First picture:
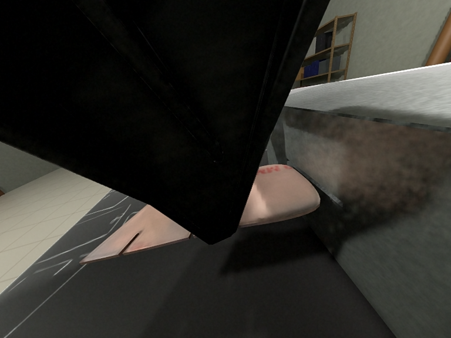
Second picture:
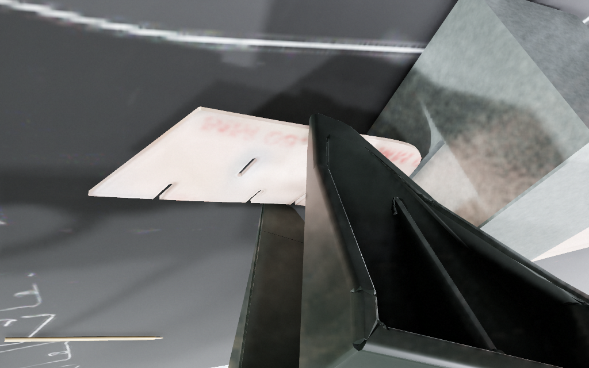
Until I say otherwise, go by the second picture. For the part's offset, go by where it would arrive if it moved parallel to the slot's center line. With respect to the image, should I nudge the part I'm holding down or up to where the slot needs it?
up
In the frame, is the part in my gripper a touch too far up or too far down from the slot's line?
down
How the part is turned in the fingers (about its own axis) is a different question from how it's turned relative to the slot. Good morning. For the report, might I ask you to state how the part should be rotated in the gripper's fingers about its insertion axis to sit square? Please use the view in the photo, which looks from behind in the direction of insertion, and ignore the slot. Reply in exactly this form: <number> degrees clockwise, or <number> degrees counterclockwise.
4 degrees counterclockwise
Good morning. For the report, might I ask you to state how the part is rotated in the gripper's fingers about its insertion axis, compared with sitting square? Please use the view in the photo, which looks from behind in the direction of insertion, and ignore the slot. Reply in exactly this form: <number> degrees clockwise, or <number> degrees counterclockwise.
4 degrees clockwise
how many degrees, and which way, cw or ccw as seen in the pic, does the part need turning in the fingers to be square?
4° ccw
